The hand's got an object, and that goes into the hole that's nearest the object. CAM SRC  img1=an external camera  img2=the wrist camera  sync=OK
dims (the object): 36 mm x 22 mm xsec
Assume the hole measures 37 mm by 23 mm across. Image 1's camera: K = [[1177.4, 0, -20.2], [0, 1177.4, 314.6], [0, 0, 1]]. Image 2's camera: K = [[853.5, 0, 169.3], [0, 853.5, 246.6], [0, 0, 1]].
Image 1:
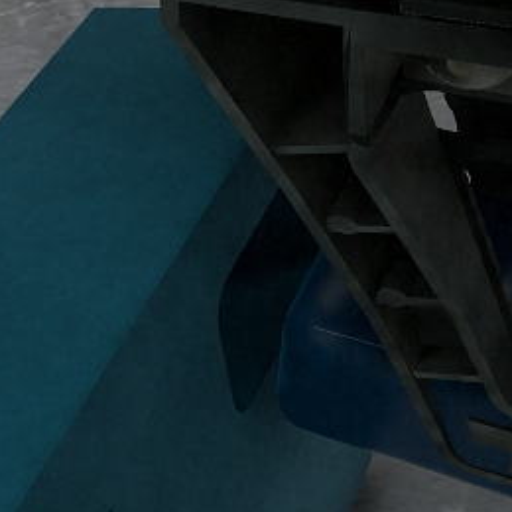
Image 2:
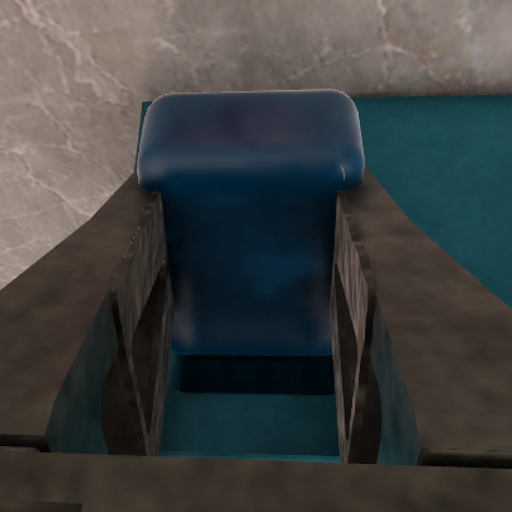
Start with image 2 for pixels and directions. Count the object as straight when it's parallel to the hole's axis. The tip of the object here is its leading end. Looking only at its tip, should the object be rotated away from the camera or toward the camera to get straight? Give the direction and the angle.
Away from the camera, 11°
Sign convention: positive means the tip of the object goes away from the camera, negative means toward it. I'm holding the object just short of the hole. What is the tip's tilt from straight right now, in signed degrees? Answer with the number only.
-11
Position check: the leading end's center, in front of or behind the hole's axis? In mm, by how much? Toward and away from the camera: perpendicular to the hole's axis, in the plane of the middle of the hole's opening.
1.6 mm behind
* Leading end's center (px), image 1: [314, 287]
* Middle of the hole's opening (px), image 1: [276, 276]
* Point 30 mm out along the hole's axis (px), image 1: [509, 307]
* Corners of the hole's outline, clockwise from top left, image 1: [312, 130], [327, 256], [238, 428], [213, 301]
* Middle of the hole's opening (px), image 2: [256, 342]
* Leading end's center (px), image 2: [253, 322]
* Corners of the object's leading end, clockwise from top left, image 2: [174, 288], [334, 288], [341, 361], [167, 359]
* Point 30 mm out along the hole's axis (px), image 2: [254, 259]
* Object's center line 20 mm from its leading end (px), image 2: [252, 251]
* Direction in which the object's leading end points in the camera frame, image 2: [0.08, 0.72, 0.69]
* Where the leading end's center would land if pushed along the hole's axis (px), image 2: [254, 335]
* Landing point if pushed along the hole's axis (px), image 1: [278, 282]
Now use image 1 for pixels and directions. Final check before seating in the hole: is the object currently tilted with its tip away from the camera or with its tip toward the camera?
It is tilted with its tip 8° toward the camera.
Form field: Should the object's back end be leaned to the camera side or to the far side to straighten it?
The back end should be leaned 8° to the camera side.
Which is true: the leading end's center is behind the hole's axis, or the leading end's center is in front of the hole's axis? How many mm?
1.5 mm behind
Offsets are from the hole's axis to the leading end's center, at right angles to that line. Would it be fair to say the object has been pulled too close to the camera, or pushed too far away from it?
pushed
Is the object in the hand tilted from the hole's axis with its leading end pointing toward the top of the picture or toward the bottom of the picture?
Up
